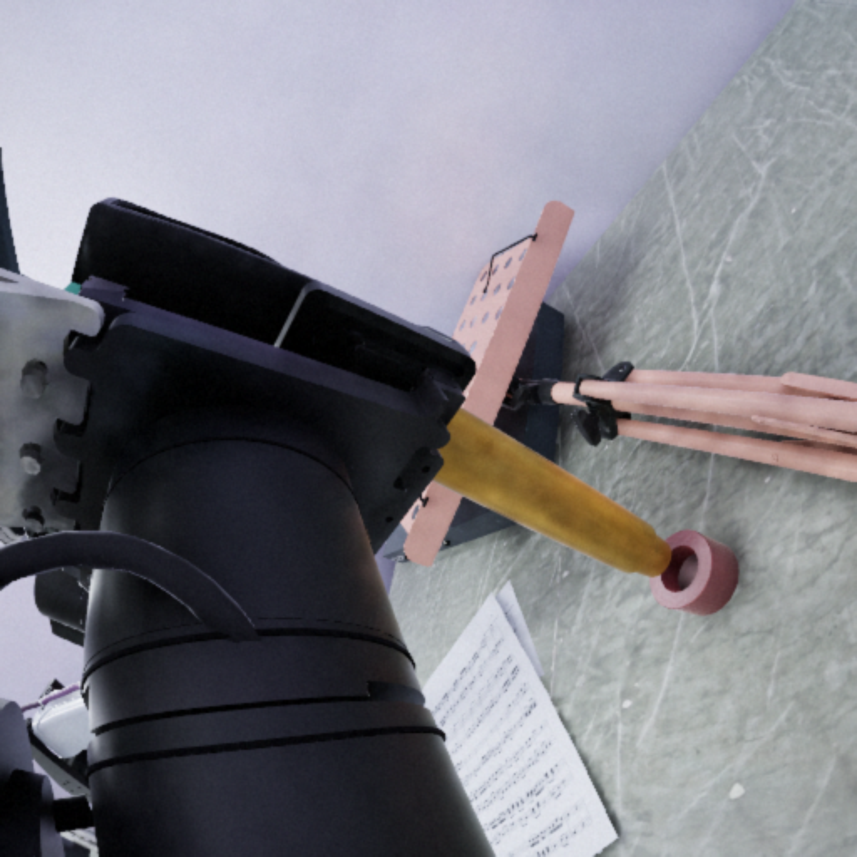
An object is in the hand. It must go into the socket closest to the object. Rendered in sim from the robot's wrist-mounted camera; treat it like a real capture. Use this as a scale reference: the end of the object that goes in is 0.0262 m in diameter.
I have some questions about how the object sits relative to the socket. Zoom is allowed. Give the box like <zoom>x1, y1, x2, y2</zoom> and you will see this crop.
<zoom>490, 430, 720, 660</zoom>
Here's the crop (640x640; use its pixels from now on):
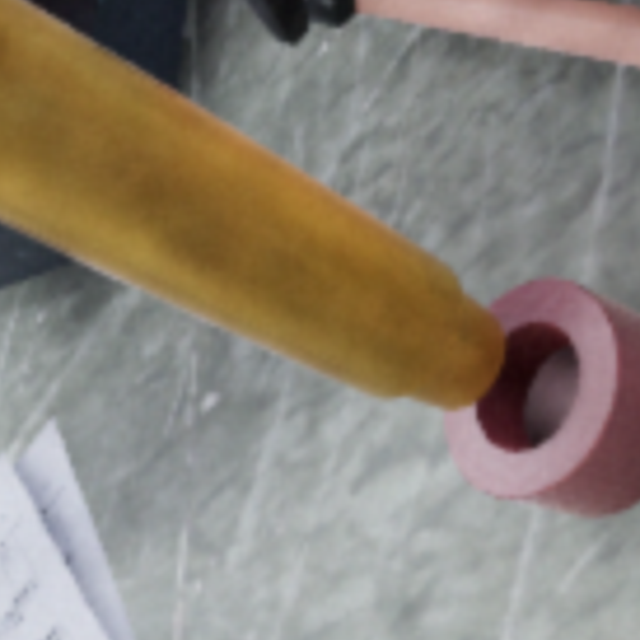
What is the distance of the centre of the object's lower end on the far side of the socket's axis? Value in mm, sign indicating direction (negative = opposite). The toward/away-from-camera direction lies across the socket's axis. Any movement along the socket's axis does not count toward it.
10.5
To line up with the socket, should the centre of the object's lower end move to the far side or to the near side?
near side
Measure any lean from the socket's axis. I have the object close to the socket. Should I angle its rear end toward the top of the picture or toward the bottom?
Bottom
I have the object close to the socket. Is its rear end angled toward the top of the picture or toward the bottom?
Top
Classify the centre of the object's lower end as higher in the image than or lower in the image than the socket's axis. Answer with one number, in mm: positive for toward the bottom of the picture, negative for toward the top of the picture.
-1.0
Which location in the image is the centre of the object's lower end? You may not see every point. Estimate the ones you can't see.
(463, 359)
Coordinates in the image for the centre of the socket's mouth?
(526, 386)
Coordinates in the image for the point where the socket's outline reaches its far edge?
(481, 370)
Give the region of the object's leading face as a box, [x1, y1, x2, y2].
[420, 307, 507, 412]
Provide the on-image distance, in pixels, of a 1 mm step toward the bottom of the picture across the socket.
4.8
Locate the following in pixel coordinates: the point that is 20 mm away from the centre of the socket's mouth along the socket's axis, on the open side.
(470, 367)
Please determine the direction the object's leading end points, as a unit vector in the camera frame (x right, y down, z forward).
[0.85, 0.47, 0.23]
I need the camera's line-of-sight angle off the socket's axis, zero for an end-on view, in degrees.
39°
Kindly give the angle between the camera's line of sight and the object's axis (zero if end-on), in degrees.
42°
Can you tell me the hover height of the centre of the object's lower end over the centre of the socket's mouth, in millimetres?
11.3 mm
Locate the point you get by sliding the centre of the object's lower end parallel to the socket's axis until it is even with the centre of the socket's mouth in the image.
(494, 370)
